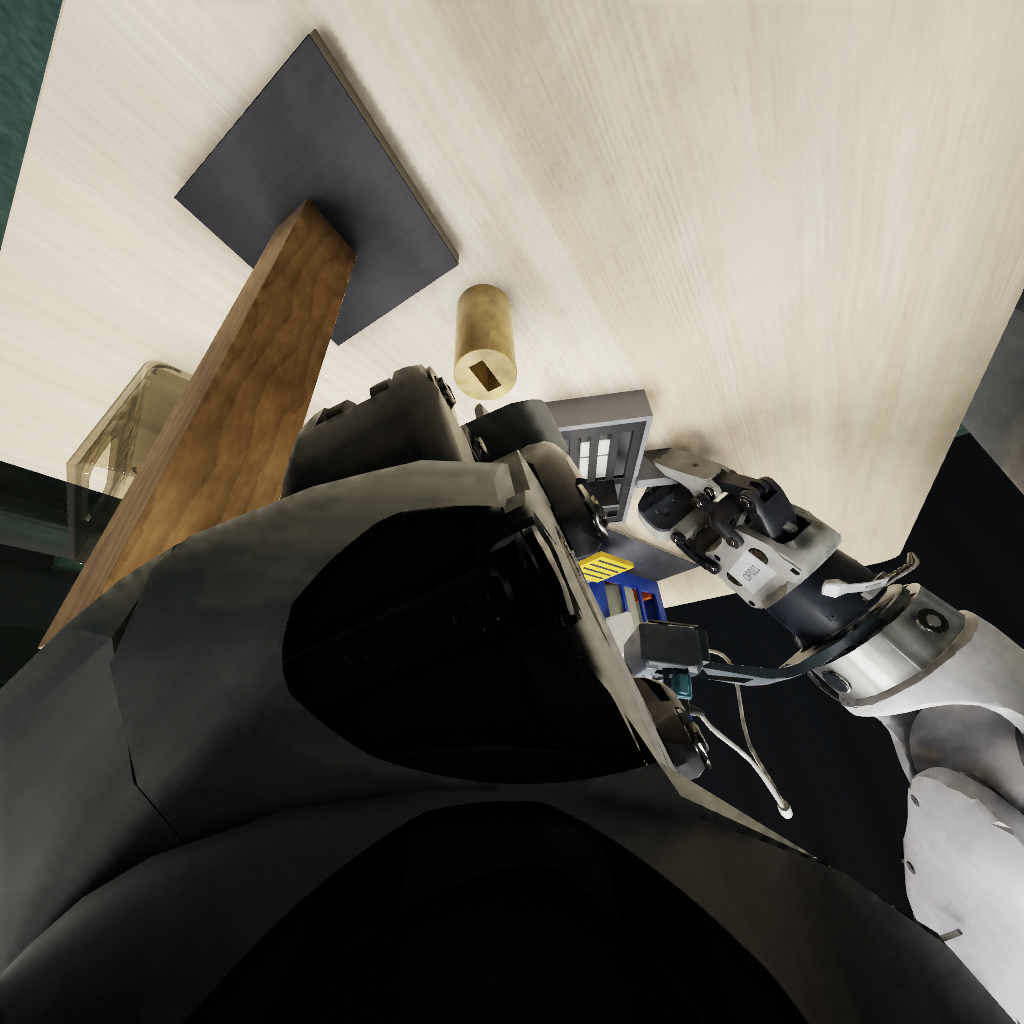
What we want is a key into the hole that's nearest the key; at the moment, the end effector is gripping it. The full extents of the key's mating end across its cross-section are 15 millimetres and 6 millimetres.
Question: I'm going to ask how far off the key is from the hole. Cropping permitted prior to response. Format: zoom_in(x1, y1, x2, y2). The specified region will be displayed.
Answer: zoom_in(430, 340, 530, 440)
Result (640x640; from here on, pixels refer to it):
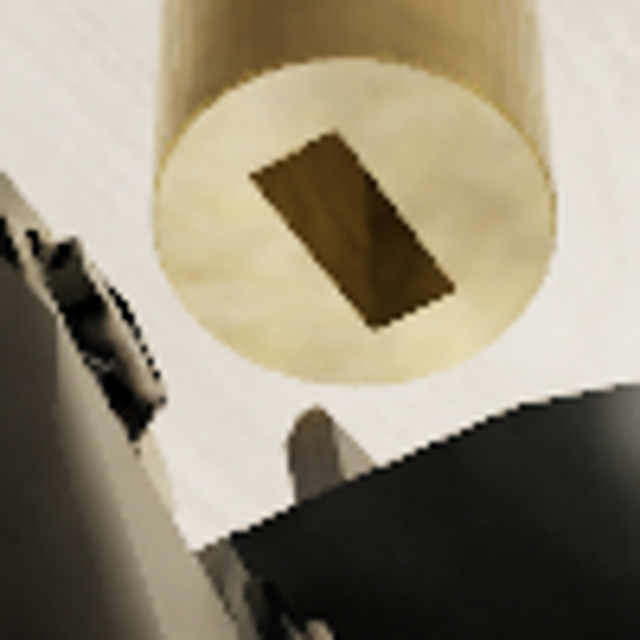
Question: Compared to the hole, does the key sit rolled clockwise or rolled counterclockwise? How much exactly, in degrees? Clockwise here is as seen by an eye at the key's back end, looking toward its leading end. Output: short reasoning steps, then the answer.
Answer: Across its leading end, its midline runs from (328, 454) to (361, 435)
Matched to the hole, that would run from (328, 454) to (362, 435)
So it's rolled about 0°
Answer: 0°
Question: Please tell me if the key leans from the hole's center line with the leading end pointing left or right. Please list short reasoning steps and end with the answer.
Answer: Leading end at (345, 445)
10 mm back along its center line: (369, 552)
If it were straight, that would be at (346, 550)
The difference has a component of 22.4 px right
At about 14.7 px/mm, that's 22.4 / 14.7 = 1.5 mm
Its back end leans asin(1.5 / 10) = 9° that way, so its leading end points left
Answer: left
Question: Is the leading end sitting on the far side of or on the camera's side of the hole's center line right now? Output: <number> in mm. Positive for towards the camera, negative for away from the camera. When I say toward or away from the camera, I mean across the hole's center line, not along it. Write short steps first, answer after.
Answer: Leading end at (345, 445), hole at (355, 234)
Gap along the axis ≈ 17.0 mm
Pushed straight in, it lands at (343, 279)
Its miss has a component of 45.2 px away from the camera
Scale that way ≈ 11.11 px/mm
Offset = 45.2 / 11.11 = 4.1 mm
Answer: -4.1
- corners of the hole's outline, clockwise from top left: (246, 175), (336, 127), (458, 290), (372, 332)
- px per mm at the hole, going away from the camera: 11.3
